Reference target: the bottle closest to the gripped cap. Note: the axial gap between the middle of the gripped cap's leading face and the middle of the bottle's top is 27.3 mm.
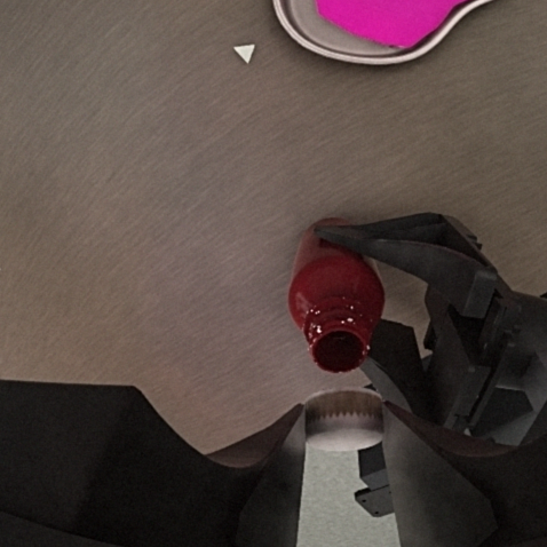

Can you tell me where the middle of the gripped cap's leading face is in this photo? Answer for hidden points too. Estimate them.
(343, 403)

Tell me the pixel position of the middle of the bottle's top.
(339, 351)

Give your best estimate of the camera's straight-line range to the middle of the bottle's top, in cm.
15.9 cm

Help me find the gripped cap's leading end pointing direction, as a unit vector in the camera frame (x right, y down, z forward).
[-0.03, -0.83, 0.56]

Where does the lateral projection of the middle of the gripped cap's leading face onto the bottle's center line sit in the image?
(341, 393)

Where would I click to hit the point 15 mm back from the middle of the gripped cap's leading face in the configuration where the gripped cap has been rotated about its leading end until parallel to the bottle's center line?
(344, 431)

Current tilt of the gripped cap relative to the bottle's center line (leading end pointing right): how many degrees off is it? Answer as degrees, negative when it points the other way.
0

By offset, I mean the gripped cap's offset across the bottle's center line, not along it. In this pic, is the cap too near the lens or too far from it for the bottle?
Too far

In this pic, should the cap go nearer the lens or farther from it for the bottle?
Nearer

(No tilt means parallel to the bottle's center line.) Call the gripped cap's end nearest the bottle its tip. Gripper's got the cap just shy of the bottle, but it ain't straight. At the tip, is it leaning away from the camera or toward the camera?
Toward

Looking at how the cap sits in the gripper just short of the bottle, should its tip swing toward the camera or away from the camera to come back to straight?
Its tip should swing 24° away from the camera.

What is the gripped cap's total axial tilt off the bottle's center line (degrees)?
24°
